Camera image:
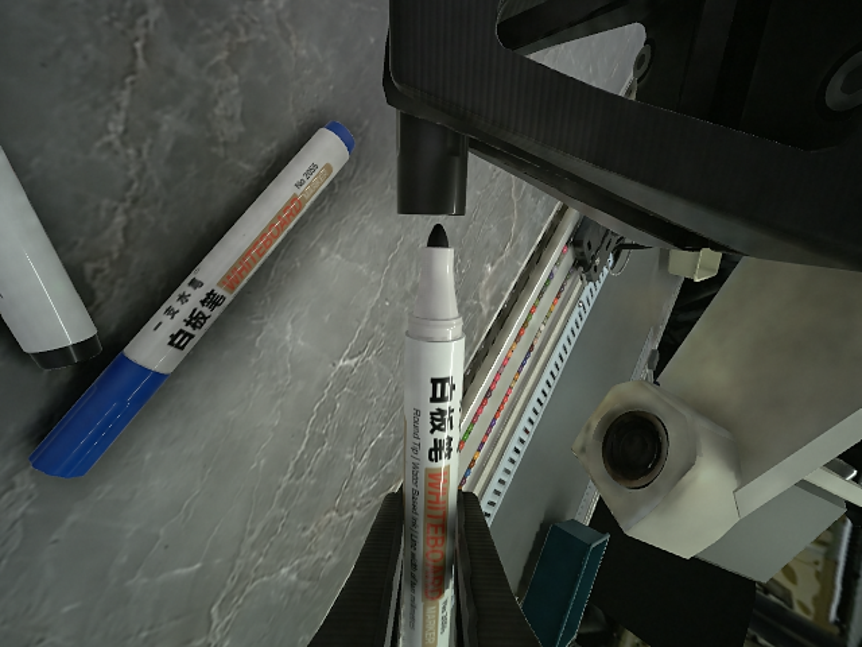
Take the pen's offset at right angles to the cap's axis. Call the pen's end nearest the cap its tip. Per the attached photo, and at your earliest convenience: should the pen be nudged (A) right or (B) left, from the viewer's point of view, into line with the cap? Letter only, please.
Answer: B

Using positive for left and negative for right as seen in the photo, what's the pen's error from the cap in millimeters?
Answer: -1.6 mm

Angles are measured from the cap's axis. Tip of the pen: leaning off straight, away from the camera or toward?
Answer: Away

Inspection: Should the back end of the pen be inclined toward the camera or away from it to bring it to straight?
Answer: The back end should be inclined 4° away from the camera.
